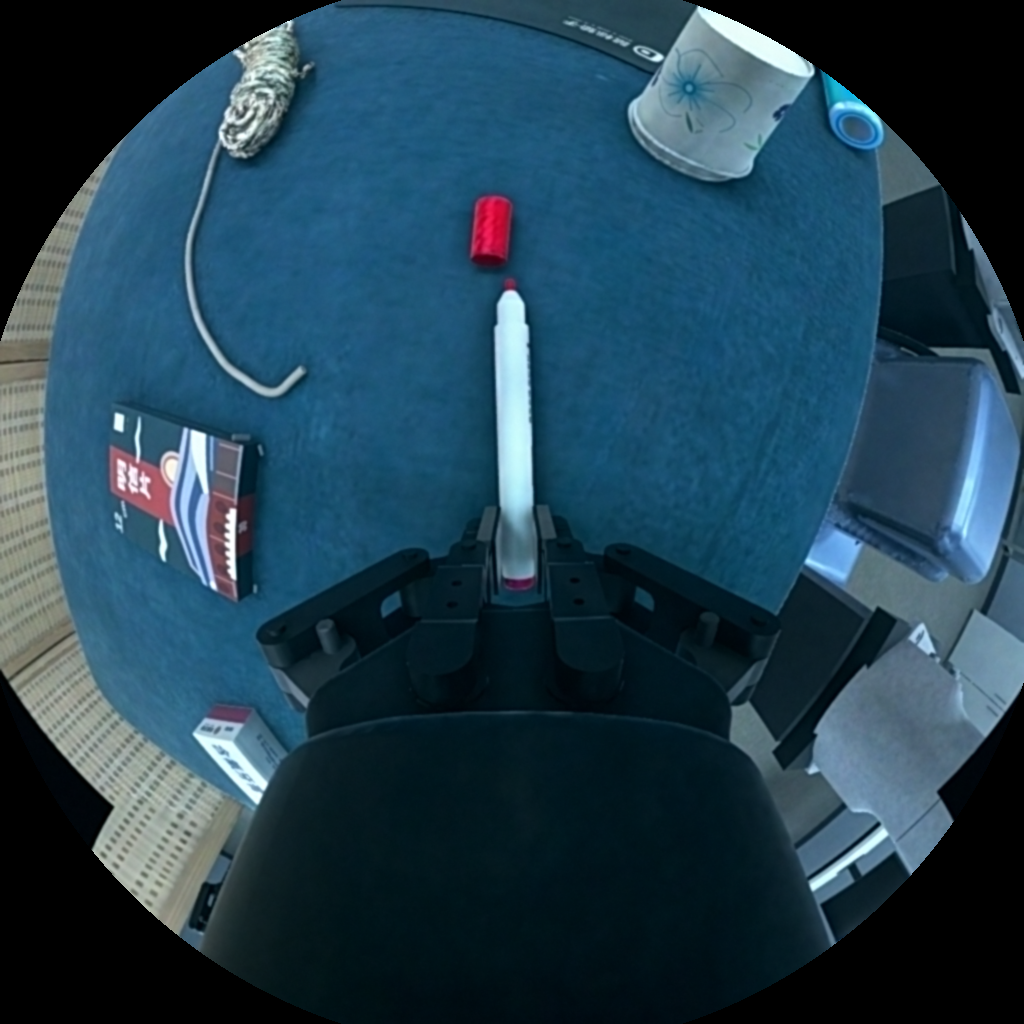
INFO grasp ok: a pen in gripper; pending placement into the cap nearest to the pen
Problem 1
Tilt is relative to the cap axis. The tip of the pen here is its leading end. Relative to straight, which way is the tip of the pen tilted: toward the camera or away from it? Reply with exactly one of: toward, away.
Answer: away

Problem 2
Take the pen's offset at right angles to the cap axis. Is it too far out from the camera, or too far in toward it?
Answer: Too far out from the camera, 4.2 mm.

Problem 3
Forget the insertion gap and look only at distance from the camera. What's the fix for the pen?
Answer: Move it toward the camera.

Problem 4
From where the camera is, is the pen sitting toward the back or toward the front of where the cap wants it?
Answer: back

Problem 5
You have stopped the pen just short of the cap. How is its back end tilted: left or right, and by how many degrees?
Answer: Right, 5°

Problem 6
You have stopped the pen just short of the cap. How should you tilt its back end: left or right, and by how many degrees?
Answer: Left, 5°

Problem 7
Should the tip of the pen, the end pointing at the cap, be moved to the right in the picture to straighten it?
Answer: Yes

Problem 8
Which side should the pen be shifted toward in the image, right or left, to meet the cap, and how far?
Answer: Left, 9.9 mm

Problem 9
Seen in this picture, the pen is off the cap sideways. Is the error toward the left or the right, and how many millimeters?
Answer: Toward the right, 9.9 mm

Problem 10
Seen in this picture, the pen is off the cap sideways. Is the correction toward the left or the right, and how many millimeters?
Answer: Toward the left, 9.9 mm
